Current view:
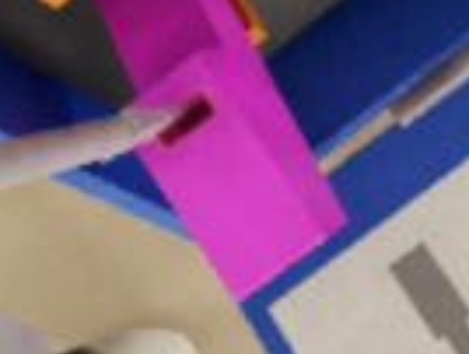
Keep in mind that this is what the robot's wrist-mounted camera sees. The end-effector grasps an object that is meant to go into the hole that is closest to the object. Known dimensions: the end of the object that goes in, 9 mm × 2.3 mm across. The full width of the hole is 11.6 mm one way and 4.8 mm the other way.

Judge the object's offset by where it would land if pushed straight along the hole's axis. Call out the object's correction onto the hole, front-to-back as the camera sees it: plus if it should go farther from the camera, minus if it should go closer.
-2.8 mm
